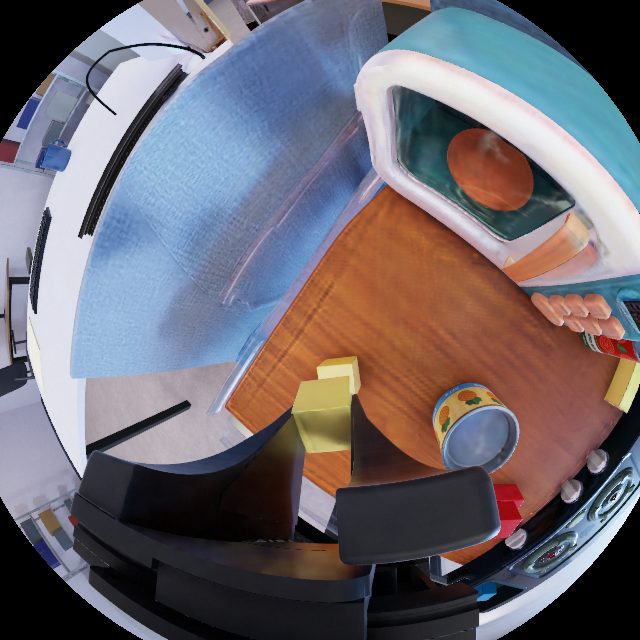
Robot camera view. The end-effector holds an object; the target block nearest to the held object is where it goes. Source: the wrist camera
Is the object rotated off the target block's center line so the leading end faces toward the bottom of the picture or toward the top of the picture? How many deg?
Up, 14.1°
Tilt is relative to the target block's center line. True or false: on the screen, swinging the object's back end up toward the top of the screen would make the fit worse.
False
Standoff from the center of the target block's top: 53.6 mm
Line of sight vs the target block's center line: 22.2°
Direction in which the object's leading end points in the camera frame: [0.10, -0.32, 0.94]
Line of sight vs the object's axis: 36.8°
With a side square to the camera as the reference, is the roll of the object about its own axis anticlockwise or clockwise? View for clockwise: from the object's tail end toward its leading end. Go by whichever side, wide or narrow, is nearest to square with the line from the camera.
Anticlockwise
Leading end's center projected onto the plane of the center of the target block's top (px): [346, 374]
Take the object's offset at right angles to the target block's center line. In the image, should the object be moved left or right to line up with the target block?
Left
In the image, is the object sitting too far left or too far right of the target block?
Right
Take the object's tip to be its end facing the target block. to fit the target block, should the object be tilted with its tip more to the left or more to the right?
right
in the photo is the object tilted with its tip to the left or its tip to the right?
left
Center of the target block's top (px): [336, 382]
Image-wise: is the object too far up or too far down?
Too far up
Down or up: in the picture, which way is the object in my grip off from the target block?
up
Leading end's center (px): [330, 399]
